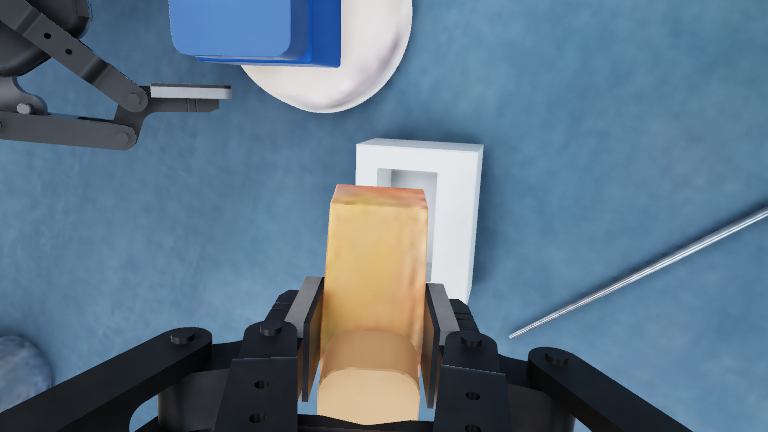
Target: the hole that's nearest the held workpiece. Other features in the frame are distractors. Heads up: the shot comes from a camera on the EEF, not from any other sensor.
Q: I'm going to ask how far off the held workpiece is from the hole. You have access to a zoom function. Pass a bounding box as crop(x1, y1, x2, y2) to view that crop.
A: crop(190, 32, 590, 432)
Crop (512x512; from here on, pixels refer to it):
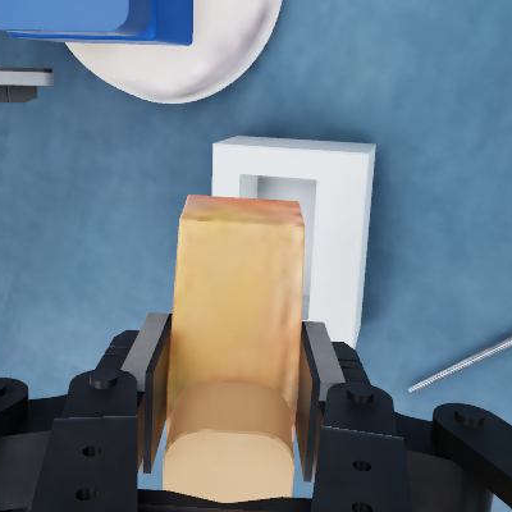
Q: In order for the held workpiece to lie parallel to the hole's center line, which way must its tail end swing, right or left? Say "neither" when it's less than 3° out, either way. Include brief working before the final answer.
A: Leading end at (237, 300)
50 mm back along its center line: (232, 405)
If it were straight, that would be at (171, 378)
The difference has a component of 57.2 px right
At about 4.47 px/mm, that's 57.2 / 4.47 = 12.8 mm
Its tail end leans asin(12.8 / 50) = 15° that way, so its leading end points left
Answer: Left
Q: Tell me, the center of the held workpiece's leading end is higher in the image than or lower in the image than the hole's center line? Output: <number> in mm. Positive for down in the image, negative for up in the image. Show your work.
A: Leading end at (237, 300), hole at (274, 248)
Gap along the axis ≈ 105.5 mm
Pushed straight in, it lands at (303, 221)
Its miss has a component of 28.9 px up in the image
Scale that way ≈ 2.12 px/mm
Offset = 28.9 / 2.12 = 13.6 mm
Answer: -13.6
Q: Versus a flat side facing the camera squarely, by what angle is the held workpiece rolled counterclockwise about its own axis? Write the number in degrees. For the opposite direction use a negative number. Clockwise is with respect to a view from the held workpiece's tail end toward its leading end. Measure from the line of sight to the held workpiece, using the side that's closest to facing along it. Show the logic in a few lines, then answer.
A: Across its leading end, its midline runs from (184, 297) to (290, 302)
Square to the camera, that would run from (184, 297) to (290, 302)
So it's rolled about 0°
Answer: 0
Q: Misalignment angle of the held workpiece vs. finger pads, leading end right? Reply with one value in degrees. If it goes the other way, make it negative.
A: 0
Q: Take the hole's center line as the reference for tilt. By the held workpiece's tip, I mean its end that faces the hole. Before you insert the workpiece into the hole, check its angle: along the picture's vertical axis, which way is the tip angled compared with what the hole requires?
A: Up
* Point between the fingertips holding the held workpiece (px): (234, 363)
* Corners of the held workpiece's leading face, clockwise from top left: (187, 194), (299, 201), (282, 393), (182, 387)
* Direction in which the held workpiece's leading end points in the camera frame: [0.01, -0.35, 0.94]
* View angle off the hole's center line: 20°
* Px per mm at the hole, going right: 2.1
